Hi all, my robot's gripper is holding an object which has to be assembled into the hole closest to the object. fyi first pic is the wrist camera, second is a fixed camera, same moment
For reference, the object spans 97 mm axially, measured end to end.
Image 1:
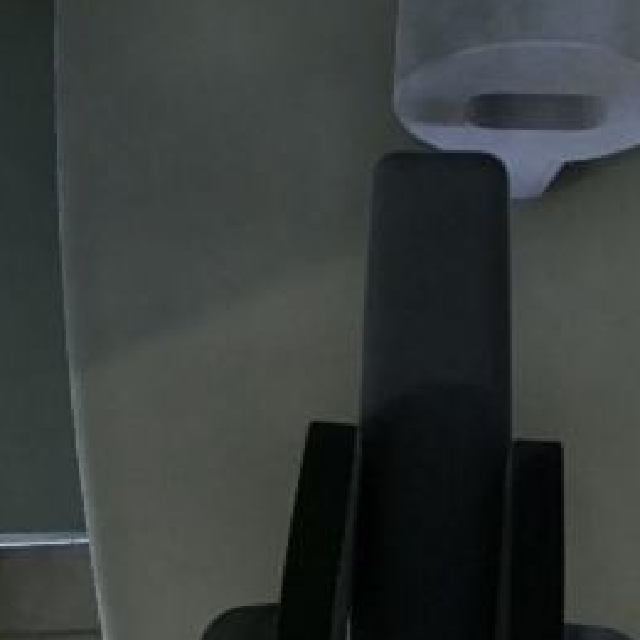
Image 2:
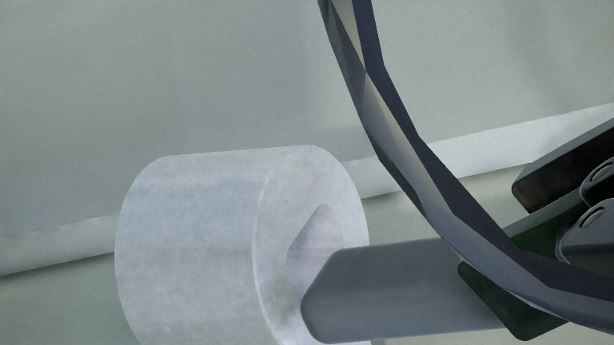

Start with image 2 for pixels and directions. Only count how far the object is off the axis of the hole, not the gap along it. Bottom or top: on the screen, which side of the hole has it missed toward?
bottom
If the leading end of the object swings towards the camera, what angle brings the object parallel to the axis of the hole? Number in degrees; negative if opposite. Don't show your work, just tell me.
+1.3
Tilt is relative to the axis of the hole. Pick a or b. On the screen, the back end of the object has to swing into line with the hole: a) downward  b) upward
a
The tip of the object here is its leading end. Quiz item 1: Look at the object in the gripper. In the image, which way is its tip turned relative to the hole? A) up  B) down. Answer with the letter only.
B
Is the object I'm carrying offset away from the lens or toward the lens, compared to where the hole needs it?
It's offset toward the lens.
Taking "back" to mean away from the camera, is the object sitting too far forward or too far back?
too far forward
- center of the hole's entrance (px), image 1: (537, 112)
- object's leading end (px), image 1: (440, 157)
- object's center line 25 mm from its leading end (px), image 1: (437, 295)
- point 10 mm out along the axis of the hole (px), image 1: (537, 164)
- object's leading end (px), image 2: (318, 297)
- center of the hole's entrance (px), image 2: (315, 254)
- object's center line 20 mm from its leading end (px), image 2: (394, 289)
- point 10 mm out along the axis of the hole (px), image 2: (352, 252)
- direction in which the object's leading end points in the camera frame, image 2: [-0.83, 0.13, 0.55]
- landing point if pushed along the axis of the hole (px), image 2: (284, 298)
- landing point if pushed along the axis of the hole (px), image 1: (441, 110)
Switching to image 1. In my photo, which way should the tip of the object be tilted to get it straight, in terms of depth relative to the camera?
Toward the camera
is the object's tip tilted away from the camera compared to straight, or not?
yes
